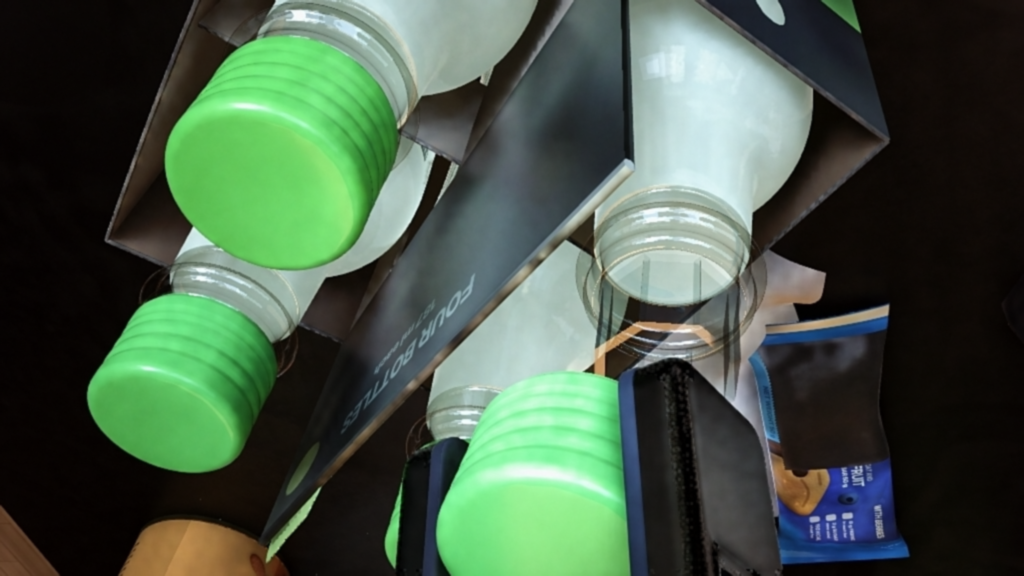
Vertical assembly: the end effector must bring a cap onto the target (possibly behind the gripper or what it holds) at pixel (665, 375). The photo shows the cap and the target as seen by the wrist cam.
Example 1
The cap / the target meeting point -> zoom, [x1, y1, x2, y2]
[310, 26, 860, 576]
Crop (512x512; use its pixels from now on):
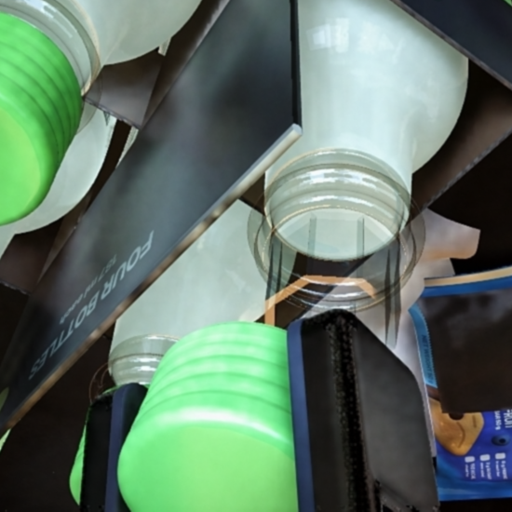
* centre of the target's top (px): (330, 325)
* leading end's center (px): (253, 400)
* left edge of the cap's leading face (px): (156, 383)
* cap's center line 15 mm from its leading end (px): (228, 486)
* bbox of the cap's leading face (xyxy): [156, 317, 356, 476]
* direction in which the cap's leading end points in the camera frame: [0.25, -0.50, 0.83]
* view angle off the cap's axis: 41.6 degrees
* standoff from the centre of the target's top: 19 mm
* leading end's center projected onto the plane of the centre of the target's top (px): (267, 295)
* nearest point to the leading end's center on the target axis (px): (325, 432)
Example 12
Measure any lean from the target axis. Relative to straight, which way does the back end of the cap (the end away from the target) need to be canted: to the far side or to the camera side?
Far side
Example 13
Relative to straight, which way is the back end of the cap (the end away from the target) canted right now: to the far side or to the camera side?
Camera side
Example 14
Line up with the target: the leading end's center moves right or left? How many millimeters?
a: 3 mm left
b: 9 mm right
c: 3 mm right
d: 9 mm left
b
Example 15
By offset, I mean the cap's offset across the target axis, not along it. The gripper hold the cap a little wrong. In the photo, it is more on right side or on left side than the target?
Left side
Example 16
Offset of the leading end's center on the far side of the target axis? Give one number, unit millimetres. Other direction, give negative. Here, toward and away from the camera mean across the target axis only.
-5
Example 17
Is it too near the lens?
Yes
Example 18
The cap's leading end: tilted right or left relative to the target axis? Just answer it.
right
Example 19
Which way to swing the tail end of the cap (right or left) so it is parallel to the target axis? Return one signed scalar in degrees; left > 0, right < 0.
-5.5
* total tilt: 11.5 degrees
